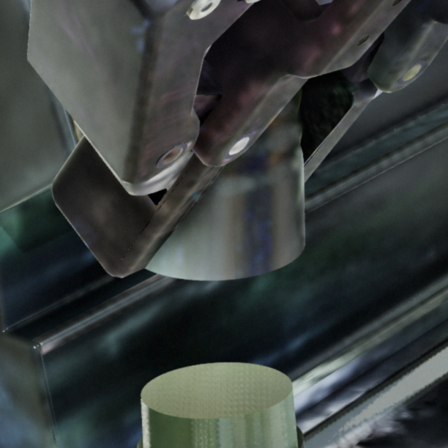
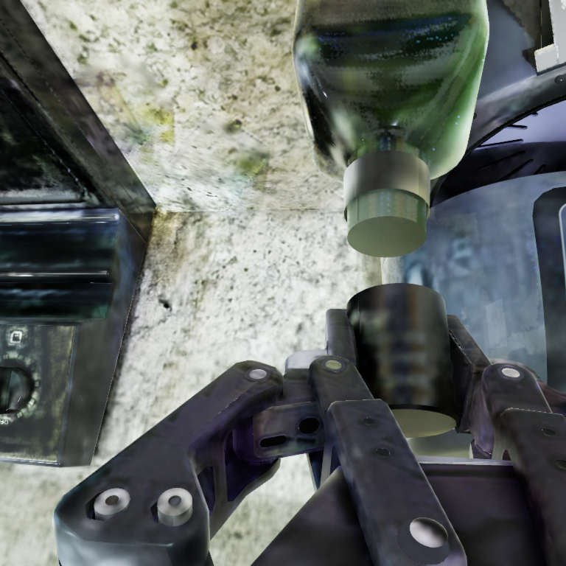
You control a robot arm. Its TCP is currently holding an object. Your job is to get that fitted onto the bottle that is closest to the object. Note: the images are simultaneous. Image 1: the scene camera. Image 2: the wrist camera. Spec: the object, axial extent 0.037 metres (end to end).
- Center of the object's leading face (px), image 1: (216, 245)
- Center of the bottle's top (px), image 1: (216, 389)
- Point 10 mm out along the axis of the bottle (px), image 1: (212, 337)
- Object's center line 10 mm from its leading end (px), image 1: (214, 191)
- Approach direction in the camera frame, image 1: [0.08, 0.93, 0.35]
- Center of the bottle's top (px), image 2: (386, 238)
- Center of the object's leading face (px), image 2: (394, 307)
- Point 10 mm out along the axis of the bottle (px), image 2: (386, 262)
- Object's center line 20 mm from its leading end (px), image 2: (398, 366)
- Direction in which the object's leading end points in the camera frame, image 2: [0.06, -0.85, 0.52]
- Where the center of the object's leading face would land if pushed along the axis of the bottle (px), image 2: (394, 231)
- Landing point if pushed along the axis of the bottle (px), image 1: (227, 398)
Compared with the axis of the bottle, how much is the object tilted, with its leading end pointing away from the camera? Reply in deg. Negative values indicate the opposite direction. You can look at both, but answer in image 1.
4.7
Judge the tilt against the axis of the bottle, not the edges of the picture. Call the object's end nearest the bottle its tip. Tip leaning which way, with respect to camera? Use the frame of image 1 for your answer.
Away from the camera.
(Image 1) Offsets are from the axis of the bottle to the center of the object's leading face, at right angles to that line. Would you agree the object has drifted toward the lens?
Yes
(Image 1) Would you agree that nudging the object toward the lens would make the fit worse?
Yes
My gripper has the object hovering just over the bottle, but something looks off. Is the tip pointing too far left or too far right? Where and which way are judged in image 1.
Too far left.
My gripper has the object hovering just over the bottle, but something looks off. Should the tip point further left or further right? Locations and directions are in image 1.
Further right.
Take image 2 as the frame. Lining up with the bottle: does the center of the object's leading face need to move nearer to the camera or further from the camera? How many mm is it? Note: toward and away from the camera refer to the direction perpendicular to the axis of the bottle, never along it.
4 mm further
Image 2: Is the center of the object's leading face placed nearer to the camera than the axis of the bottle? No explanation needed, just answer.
Yes
